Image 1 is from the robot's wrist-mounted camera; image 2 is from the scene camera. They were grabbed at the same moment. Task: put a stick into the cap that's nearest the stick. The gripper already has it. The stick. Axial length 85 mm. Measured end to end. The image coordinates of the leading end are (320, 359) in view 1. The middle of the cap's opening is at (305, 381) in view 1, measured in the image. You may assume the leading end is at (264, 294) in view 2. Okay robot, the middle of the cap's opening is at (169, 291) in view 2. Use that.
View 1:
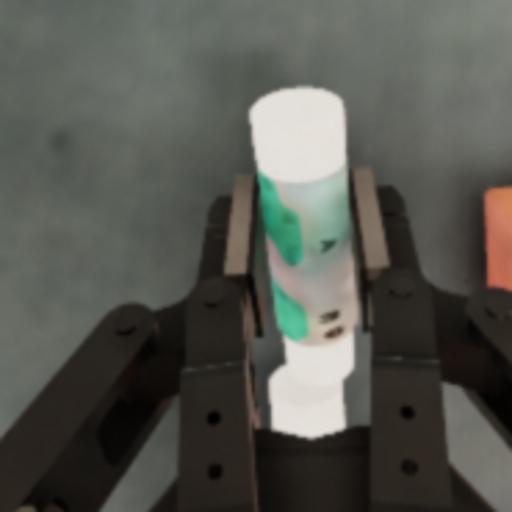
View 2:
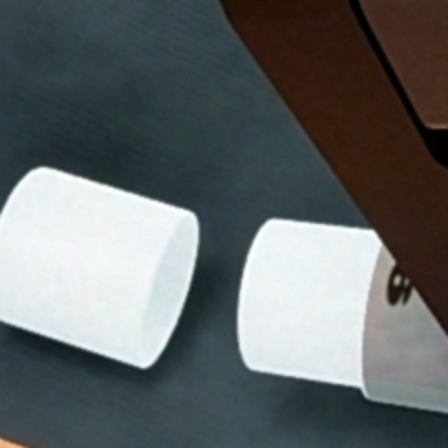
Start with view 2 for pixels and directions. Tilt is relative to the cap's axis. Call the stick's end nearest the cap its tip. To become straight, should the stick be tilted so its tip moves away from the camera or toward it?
It should be tilted so its tip moves toward the camera.
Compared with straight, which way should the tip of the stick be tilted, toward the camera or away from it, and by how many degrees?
Toward the camera, 9°
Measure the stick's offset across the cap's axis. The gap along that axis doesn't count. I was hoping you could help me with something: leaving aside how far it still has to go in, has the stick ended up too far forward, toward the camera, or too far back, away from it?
forward
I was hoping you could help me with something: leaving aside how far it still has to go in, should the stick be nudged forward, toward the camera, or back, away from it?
back
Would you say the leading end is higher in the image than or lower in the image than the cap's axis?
Higher
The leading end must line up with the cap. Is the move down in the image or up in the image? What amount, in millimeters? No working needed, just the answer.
3.5 mm down
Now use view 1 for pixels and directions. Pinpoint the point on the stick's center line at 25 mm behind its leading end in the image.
(314, 294)
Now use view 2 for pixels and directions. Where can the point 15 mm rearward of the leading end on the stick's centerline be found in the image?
(373, 310)
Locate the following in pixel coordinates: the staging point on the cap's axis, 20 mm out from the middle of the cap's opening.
(299, 333)
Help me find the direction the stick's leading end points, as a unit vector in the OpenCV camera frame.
[-0.92, -0.16, 0.36]
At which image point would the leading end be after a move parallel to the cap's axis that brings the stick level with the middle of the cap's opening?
(156, 260)
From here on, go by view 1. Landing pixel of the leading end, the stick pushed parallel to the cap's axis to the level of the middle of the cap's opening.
(323, 404)
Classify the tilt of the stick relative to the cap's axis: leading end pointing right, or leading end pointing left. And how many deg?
1 degree right
